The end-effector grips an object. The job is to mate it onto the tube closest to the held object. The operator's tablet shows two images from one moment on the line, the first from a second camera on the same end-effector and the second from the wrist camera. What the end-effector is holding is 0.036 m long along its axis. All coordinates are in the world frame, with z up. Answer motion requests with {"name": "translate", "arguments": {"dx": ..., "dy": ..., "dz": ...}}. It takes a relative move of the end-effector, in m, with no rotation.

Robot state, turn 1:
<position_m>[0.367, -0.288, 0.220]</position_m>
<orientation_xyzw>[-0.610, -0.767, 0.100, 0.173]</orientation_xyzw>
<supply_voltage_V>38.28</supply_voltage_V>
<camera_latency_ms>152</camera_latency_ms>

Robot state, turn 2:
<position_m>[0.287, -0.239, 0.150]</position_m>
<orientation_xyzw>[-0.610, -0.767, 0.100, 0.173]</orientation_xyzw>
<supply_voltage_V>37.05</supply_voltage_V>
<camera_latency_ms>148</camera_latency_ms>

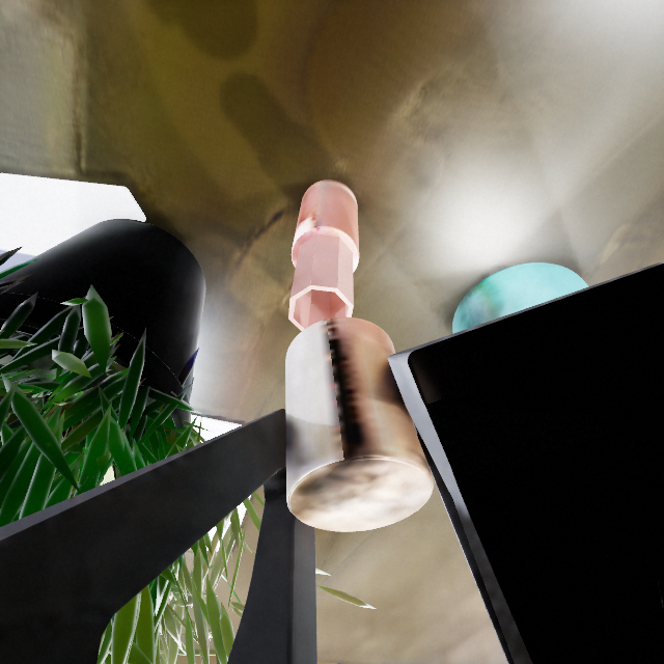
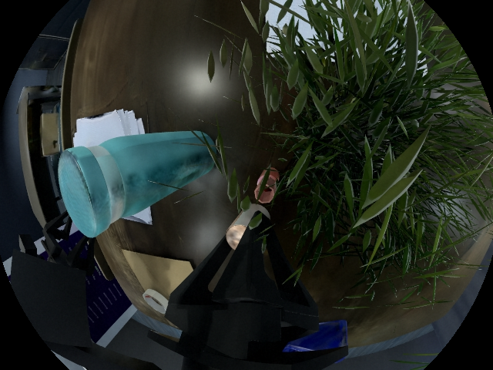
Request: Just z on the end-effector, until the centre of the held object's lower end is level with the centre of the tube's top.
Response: {"name": "translate", "arguments": {"dx": 0.000, "dy": 0.000, "dz": -0.030}}

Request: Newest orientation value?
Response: [-0.610, -0.767, 0.100, 0.173]
